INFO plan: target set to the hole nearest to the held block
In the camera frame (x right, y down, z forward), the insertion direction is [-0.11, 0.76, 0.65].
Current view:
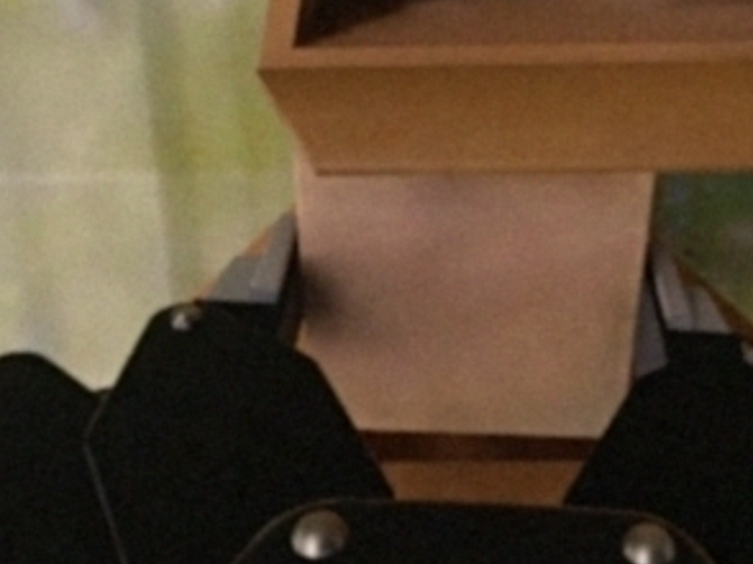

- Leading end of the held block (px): x=469, y=338
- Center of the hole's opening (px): x=470, y=352
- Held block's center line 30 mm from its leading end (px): x=476, y=213
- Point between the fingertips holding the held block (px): x=473, y=261
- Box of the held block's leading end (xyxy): [309, 254, 622, 439]
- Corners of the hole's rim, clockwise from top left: x=338, y=259, x=587, y=260, x=625, y=459, x=323, y=467
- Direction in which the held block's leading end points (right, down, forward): [-0.10, 0.84, 0.54]

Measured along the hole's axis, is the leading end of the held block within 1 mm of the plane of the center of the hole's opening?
No
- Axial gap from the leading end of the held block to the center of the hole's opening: 9.1 mm
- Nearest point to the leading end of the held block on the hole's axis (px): x=472, y=321
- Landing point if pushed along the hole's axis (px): x=467, y=368

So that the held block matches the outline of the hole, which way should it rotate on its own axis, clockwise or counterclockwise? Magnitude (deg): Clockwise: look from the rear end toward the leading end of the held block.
Counterclockwise, 3°

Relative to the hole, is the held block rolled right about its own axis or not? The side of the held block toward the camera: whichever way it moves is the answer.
No

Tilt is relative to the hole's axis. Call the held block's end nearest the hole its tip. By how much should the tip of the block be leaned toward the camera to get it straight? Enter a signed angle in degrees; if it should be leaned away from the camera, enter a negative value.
-8°

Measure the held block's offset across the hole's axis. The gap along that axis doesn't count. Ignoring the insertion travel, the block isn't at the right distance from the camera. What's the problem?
It's too close to the camera.

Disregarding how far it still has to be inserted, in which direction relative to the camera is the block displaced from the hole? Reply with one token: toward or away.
toward
